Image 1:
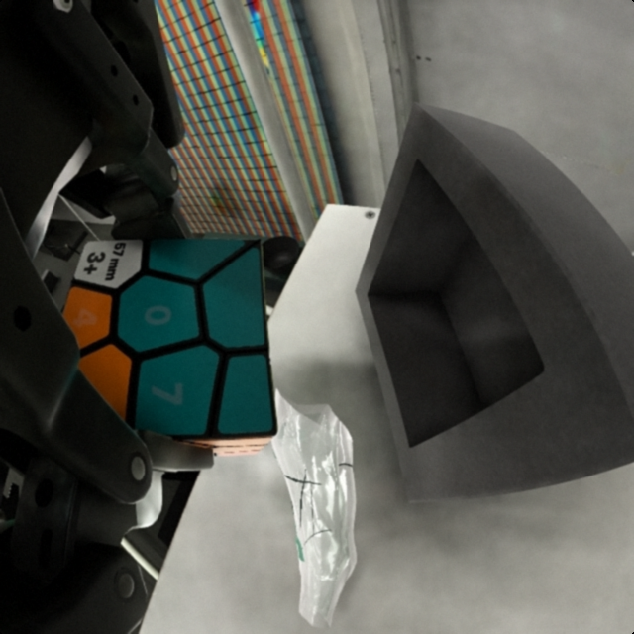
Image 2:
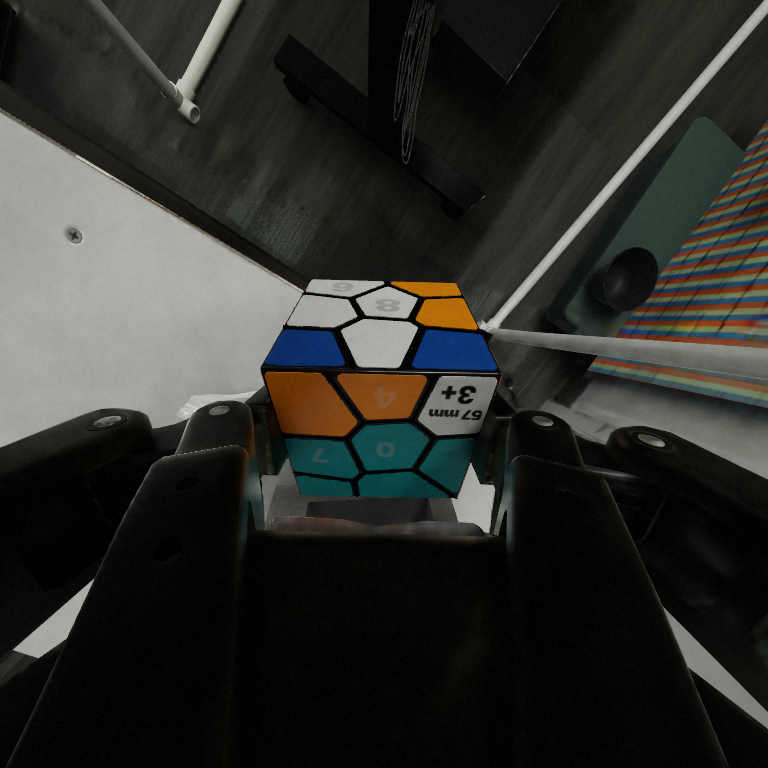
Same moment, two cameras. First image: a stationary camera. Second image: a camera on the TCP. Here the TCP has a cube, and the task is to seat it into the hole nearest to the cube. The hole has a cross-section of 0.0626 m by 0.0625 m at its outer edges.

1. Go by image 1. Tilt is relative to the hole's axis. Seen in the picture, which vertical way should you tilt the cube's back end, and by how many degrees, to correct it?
Down, 3°

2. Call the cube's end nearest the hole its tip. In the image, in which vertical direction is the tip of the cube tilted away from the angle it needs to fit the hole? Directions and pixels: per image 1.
Down

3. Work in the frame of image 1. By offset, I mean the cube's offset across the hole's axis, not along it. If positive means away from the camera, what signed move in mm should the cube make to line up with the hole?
-28.1 mm

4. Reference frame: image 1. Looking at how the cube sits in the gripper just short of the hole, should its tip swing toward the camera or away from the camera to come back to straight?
Its tip should swing 7° toward the camera.

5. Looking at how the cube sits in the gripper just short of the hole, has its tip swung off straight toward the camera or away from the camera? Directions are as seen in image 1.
Its tip has swung 7° away from the camera.

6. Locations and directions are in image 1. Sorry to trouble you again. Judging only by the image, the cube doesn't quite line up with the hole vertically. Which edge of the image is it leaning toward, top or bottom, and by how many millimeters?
Bottom, 9.0 mm

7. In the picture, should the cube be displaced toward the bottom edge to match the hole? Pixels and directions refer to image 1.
No

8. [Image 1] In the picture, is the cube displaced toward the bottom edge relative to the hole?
Yes
